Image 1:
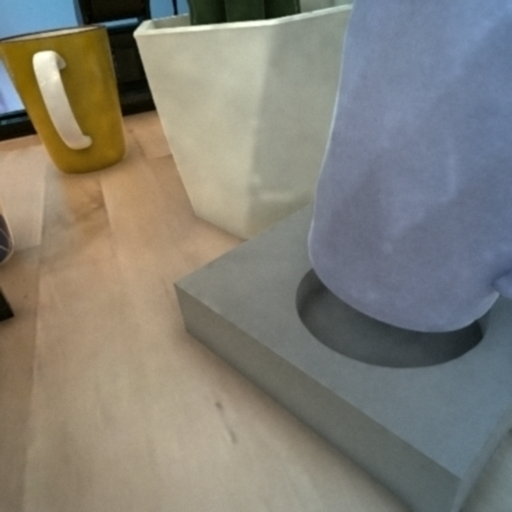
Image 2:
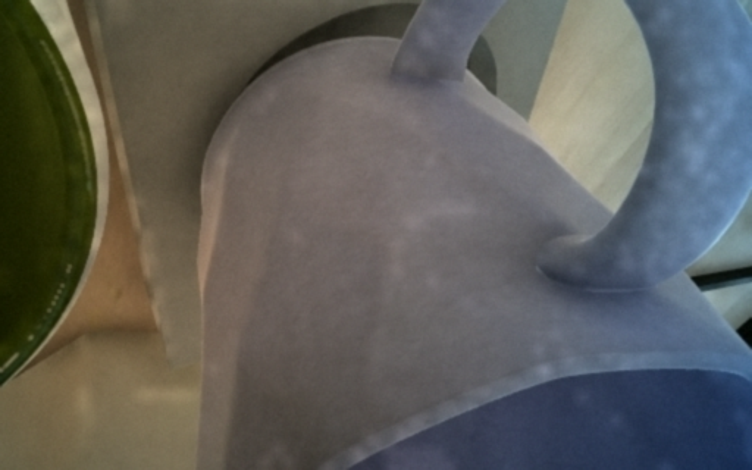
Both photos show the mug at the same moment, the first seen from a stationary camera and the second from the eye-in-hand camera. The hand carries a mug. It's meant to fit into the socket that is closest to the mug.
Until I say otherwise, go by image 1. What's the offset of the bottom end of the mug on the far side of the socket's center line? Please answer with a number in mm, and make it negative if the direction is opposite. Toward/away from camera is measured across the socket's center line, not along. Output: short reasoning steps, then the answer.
Image 1: leading end at x=393, y=268, socket at x=387, y=297
Image 2: leading end at x=354, y=174, socket at x=363, y=136
Let g be the gap along the axis, d the offset away from image 1's camera, and s the offset to the right in image 1
s ≈ 1.3 mm
In image 1 it looks 11.3 mm out along the axis: 0.78 g + 0.63 d = 11.3
In image 2 it looks -6.2 mm across the axis (right is positive): -1.0 d - 0.04 s = -6.2
Solving: g = 9.5 mm, d = 6.1 mm
Answer: 6.1
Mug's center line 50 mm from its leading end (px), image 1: x=447, y=147
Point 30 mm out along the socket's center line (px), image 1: x=392, y=231
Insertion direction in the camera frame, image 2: [-0.40, -0.72, 0.57]
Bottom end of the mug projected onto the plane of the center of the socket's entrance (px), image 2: x=339, y=147
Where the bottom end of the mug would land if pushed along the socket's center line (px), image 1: x=391, y=287
